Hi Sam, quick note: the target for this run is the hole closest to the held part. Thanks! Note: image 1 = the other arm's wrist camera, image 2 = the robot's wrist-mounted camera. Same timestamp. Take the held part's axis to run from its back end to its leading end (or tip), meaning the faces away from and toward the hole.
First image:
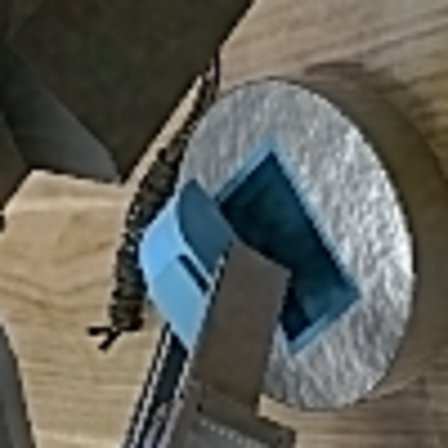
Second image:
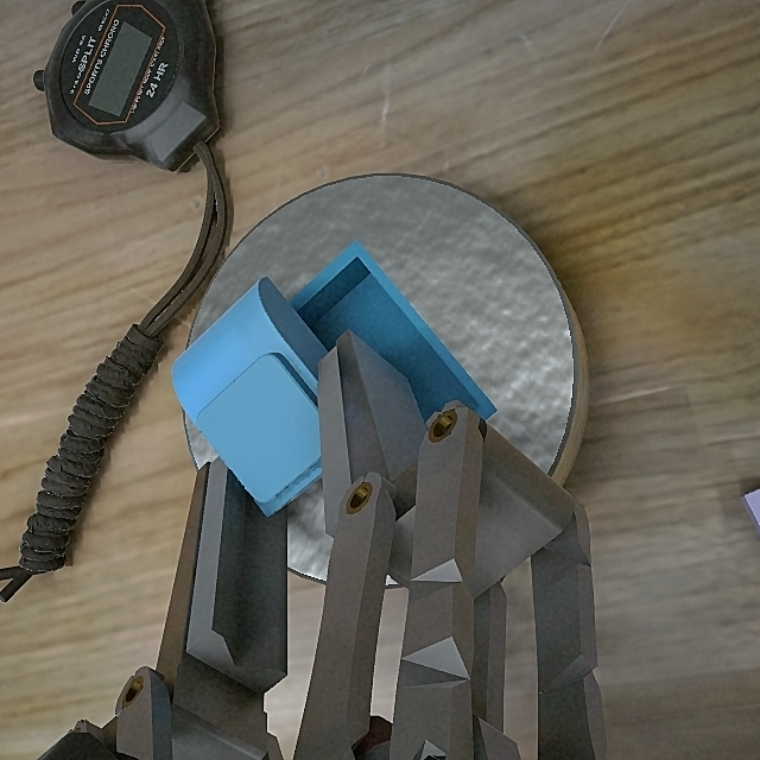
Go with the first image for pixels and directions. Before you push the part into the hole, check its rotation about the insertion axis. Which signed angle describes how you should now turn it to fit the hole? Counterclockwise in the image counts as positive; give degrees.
+2°
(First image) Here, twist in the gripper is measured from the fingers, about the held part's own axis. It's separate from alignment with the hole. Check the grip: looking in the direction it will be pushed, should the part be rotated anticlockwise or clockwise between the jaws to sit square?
It should be rotated anticlockwise between the jaws.
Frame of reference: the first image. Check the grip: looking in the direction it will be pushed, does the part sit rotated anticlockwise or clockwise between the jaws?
It sits rotated clockwise between the jaws.
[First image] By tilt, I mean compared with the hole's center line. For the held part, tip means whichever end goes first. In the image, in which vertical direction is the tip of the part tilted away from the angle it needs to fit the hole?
Up
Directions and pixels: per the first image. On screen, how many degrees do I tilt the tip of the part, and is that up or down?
16°, down
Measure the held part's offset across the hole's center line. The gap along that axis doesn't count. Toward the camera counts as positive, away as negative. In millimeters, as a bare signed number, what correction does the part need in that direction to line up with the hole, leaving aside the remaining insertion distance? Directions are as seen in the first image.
18
